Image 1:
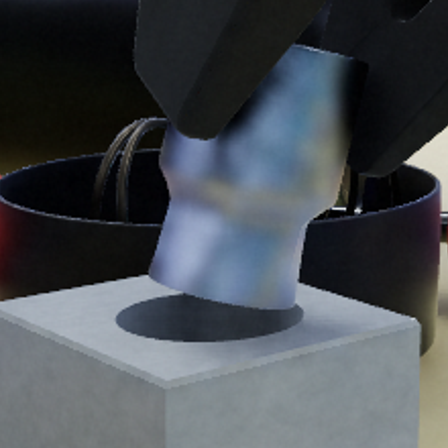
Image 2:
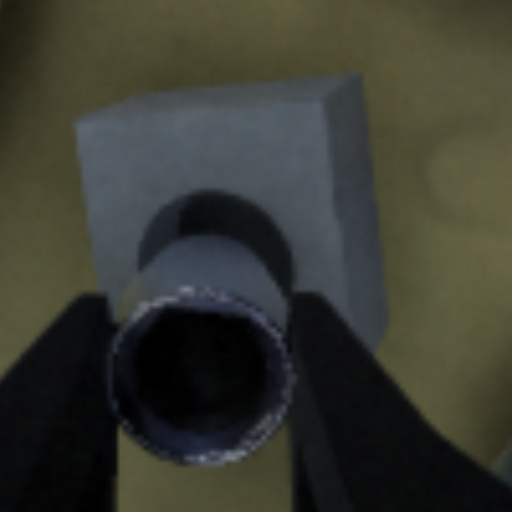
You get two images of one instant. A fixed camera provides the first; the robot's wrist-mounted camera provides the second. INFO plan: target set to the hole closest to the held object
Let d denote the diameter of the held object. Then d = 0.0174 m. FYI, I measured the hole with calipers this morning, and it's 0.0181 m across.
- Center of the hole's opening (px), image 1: [211, 315]
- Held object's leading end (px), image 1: [221, 291]
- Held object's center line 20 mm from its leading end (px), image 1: [270, 90]
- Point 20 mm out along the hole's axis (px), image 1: [211, 113]
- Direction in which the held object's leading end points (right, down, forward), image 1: [-0.23, 0.97, -0.04]
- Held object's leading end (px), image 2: [207, 296]
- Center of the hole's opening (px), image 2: [214, 270]
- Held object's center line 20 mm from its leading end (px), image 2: [200, 361]
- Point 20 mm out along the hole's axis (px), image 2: [156, 325]
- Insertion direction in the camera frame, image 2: [0.21, -0.13, 0.97]
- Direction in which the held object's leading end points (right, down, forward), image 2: [-0.05, -0.15, 0.99]
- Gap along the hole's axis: 2.9 mm
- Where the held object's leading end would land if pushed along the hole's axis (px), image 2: [214, 289]
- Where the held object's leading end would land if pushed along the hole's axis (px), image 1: [221, 320]
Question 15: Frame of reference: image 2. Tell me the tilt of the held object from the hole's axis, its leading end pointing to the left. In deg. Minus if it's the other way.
15
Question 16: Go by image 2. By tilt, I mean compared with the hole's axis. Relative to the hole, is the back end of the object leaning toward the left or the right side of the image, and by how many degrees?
Toward the right side, 15 degrees
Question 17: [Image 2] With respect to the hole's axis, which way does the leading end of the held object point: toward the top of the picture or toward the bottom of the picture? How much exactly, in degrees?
Up, 1°
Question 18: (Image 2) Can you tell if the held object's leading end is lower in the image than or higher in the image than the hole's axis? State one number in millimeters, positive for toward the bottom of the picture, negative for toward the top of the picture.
2.2
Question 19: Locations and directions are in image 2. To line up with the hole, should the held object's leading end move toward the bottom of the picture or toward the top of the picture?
Up
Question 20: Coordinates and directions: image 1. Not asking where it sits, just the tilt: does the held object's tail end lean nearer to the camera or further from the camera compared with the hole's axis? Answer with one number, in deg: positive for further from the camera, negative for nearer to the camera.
6
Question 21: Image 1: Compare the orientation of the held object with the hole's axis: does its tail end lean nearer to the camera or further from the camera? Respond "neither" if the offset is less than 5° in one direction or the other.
Further
